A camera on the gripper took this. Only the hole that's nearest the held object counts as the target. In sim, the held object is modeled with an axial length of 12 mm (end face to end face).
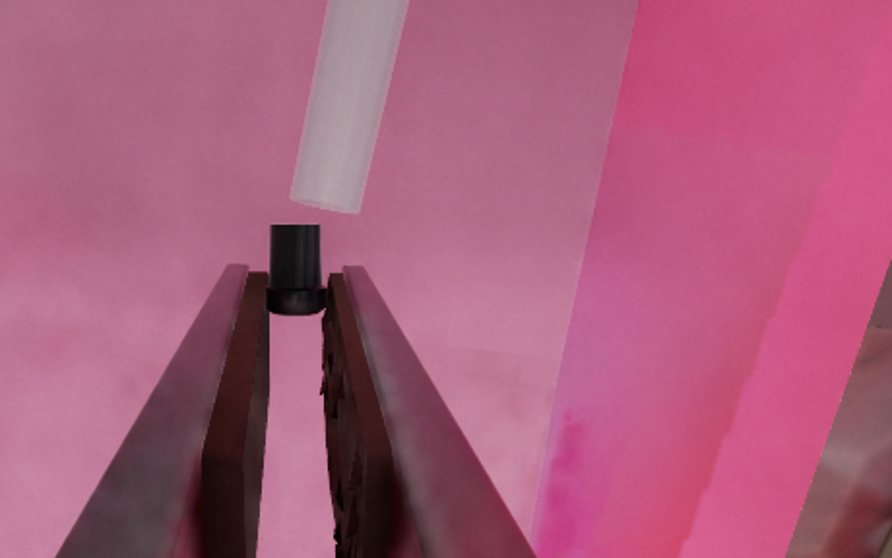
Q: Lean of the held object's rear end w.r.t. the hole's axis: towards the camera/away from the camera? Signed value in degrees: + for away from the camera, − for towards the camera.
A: -8
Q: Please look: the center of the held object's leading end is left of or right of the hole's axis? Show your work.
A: Leading end at [295, 224], hole at [324, 205]
Gap along the axis ≈ 3.3 mm
Pushed straight in, it lands at [300, 200]
Its miss has a component of 24.9 px left
Scale that way ≈ 7.48 px/mm
Offset = 24.9 / 7.48 = 3.3 mm
Final answer: left
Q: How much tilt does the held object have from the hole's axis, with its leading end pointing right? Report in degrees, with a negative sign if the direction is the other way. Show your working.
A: Leading end at [295, 224]
10 mm back along its center line: [295, 297]
If it were straight, that would be at [281, 294]
The difference has a component of 14.9 px right
At about 7.18 px/mm, that's 14.9 / 7.18 = 2.1 mm
Its rear end leans asin(2.1 / 10) = 12° that way, so its leading end points left
Final answer: -12
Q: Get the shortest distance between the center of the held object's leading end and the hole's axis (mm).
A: 3.4 mm
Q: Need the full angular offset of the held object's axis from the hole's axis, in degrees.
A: 14°
